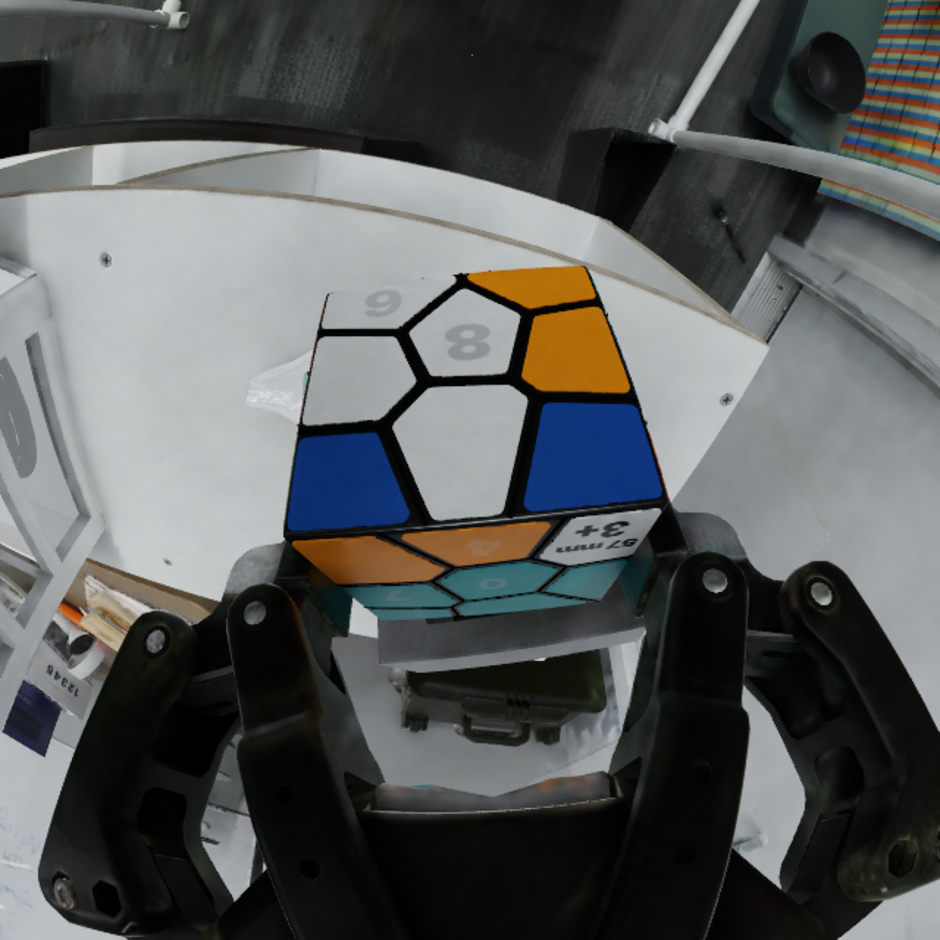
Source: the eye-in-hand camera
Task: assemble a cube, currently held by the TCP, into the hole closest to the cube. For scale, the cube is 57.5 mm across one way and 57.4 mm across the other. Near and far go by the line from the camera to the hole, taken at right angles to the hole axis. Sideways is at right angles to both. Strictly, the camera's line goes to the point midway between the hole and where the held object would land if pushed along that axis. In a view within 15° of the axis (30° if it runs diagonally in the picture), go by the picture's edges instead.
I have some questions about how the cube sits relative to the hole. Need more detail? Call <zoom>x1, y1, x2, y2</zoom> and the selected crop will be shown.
<zoom>190, 240, 720, 770</zoom>
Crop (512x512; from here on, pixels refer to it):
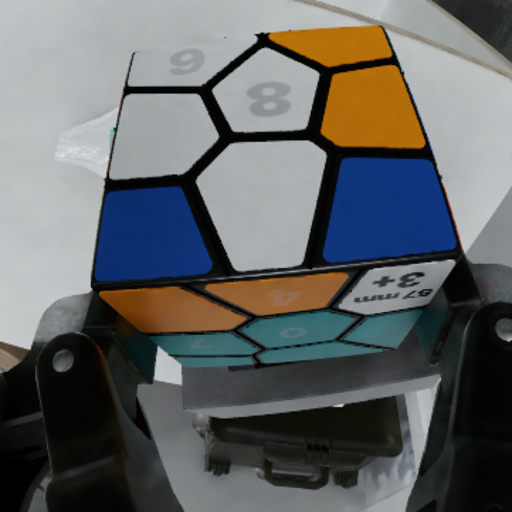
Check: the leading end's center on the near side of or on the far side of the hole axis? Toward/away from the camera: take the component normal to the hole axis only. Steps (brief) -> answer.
Leading end at (282, 263), hole at (303, 278)
Gap along the axis ≈ 39.4 mm
Pushed straight in, it lands at (307, 305)
Its miss has a component of 25.1 px to the near side
Scale that way ≈ 2.5 px/mm
Offset = 25.1 / 2.5 = 10.0 mm
Answer: near side
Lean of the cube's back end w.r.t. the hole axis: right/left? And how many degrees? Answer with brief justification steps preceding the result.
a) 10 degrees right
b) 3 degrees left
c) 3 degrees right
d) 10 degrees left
Leading end at (282, 263)
50 mm back along its center line: (266, 151)
If it were straight, that would be at (219, 161)
The difference has a component of 45.6 px right
At about 5.29 px/mm, that's 45.6 / 5.29 = 8.6 mm
Its back end leans asin(8.6 / 50) = 10° that way, so its leading end points left
Answer: a
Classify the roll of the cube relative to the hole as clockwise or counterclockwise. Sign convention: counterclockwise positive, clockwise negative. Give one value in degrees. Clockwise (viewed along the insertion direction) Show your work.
Across its leading end, its midline runs from (183, 271) to (381, 253)
Matched to the hole, that would run from (183, 274) to (381, 251)
So it's rolled about 1° clockwise
Answer: -1
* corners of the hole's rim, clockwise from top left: (221, 223), (369, 191), (402, 344), (228, 372)
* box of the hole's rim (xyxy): [221, 191, 402, 372]
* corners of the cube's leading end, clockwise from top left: (186, 190), (364, 173), (398, 350), (182, 369)
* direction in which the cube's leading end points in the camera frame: [0.08, 0.50, 0.86]
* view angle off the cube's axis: 25 degrees
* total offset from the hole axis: 10.6 mm
